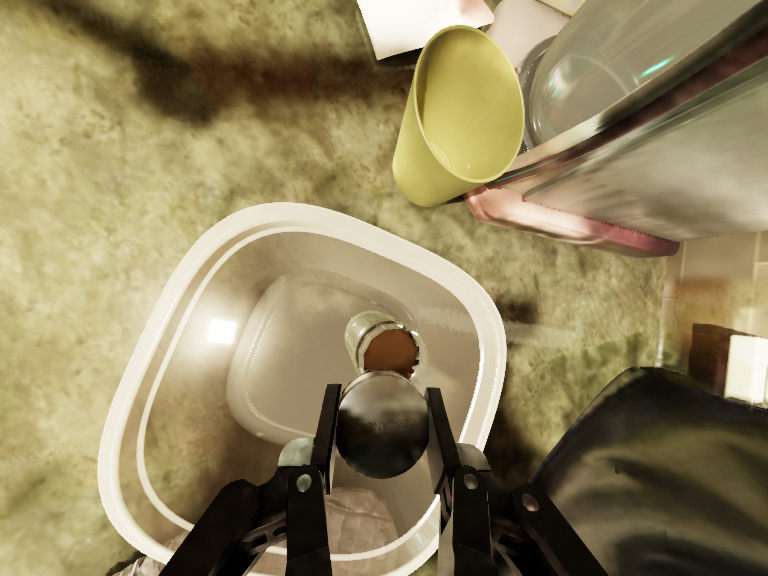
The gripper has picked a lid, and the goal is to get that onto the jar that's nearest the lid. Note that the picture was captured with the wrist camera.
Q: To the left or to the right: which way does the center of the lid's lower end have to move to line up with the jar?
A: right
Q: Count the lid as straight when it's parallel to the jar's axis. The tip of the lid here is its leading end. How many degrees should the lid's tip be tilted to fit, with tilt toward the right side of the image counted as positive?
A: -8°
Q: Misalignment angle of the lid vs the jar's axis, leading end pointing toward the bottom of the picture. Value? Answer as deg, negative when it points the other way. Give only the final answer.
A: 10
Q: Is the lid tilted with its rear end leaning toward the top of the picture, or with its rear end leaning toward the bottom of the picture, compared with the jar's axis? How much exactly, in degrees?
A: up, 10°
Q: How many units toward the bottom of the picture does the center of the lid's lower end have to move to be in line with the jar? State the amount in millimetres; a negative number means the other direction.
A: -24.6
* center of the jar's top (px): [395, 360]
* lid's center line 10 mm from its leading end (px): [382, 422]
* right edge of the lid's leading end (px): [425, 413]
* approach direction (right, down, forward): [-0.22, 0.01, 0.98]
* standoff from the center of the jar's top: 7.6 mm
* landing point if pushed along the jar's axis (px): [377, 409]
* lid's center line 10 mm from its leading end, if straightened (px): [385, 425]
